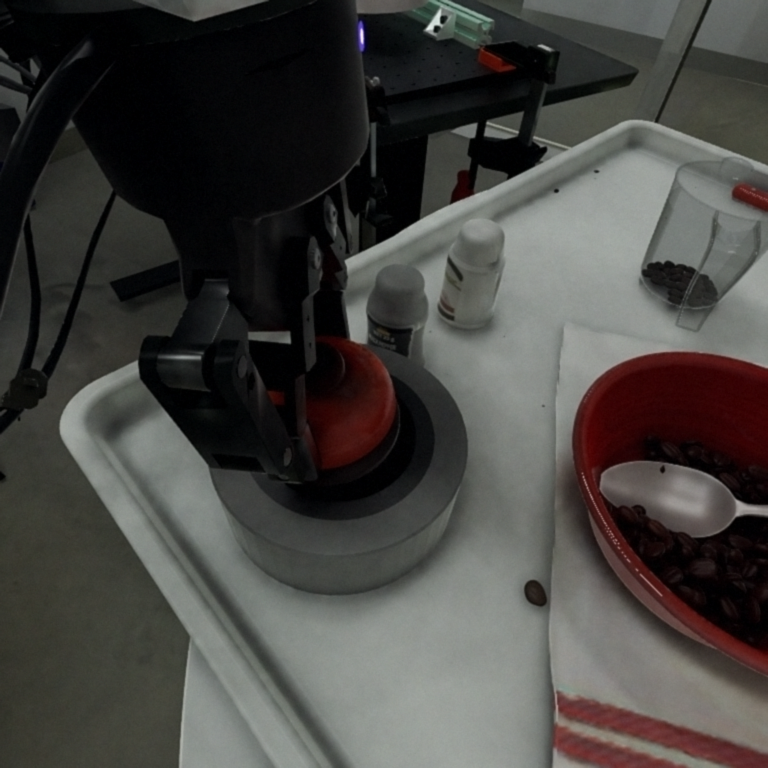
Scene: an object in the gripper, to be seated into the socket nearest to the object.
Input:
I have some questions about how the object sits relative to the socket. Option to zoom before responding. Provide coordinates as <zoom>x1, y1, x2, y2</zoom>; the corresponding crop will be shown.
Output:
<zoom>160, 220, 510, 570</zoom>
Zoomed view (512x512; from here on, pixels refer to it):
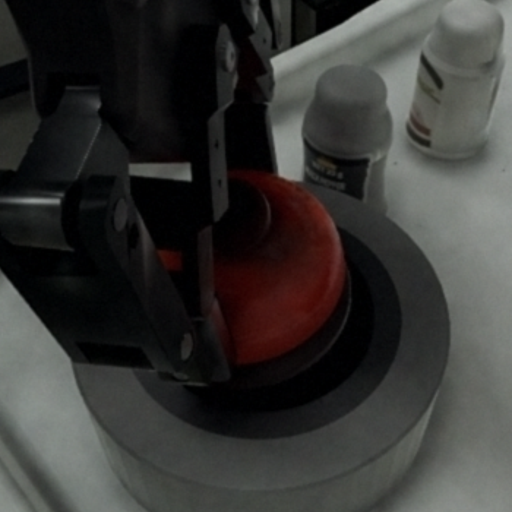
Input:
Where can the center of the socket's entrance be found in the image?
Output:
(263, 310)
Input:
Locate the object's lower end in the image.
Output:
(242, 293)
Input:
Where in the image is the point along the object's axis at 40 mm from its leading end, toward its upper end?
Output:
(232, 213)
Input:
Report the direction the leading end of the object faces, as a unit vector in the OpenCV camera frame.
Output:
[-0.01, 0.64, 0.77]
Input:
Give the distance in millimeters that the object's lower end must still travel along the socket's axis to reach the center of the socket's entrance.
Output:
4 mm
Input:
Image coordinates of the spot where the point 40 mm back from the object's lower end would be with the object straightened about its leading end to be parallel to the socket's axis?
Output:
(238, 212)
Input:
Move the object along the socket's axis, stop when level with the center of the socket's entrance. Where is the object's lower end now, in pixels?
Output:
(243, 300)
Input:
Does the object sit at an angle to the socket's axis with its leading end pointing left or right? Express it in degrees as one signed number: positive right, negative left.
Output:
+3
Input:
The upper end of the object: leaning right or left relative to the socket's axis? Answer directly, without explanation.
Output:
Left
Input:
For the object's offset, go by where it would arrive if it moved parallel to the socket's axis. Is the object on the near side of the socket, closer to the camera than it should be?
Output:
No
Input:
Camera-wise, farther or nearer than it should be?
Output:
Farther
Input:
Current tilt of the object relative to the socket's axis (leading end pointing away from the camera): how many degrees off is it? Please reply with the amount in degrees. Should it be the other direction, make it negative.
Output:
0
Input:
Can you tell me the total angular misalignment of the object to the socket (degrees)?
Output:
3°
